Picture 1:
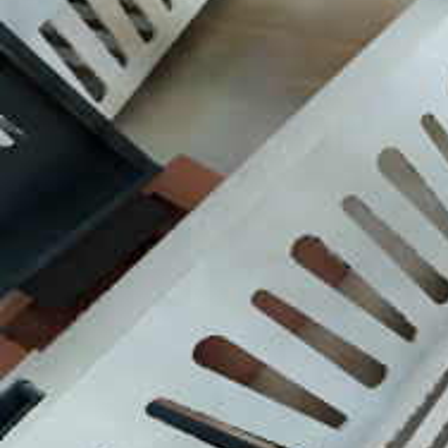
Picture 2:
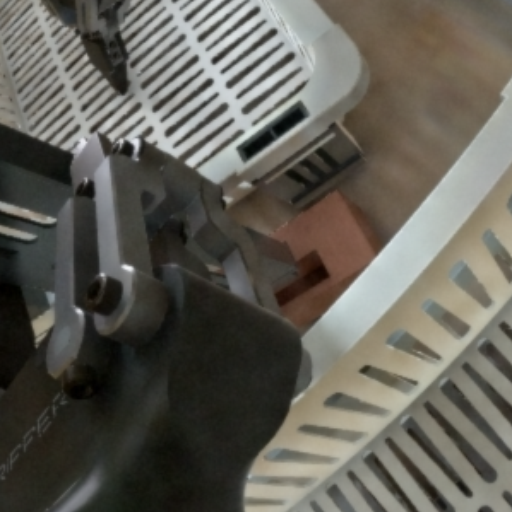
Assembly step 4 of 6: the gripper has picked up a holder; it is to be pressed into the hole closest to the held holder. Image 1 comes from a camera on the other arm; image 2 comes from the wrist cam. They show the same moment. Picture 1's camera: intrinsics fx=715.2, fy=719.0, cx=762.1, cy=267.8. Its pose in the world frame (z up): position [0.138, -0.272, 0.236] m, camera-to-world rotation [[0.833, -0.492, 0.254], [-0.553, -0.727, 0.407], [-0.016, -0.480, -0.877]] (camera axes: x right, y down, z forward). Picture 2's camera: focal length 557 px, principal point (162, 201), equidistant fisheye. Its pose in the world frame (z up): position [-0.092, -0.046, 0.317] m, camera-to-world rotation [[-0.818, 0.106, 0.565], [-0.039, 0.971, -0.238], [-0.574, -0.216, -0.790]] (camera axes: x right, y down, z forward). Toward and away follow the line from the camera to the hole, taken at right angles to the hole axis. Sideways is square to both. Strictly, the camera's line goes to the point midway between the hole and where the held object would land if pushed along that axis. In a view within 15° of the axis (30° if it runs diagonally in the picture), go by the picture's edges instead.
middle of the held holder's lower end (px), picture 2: (265, 287)
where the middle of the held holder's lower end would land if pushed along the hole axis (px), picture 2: (269, 287)
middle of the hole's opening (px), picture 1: (97, 268)
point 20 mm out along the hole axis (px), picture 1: (38, 234)
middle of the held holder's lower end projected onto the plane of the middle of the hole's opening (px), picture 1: (118, 262)
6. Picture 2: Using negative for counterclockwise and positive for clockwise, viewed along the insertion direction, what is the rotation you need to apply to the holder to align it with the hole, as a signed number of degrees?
-2°
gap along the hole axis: 4.1 mm
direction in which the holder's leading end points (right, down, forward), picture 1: [-0.07, 0.48, 0.87]
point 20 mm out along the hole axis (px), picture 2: (263, 286)
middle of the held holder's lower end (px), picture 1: (107, 256)
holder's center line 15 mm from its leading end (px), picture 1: (69, 229)
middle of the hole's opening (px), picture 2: (279, 290)
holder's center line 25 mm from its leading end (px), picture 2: (241, 280)
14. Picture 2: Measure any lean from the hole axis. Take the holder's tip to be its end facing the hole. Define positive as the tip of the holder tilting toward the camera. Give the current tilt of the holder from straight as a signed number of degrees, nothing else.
5
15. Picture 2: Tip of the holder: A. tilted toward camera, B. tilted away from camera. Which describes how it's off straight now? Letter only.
A
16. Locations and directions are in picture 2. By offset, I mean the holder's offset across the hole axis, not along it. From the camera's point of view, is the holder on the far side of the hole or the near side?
The far side
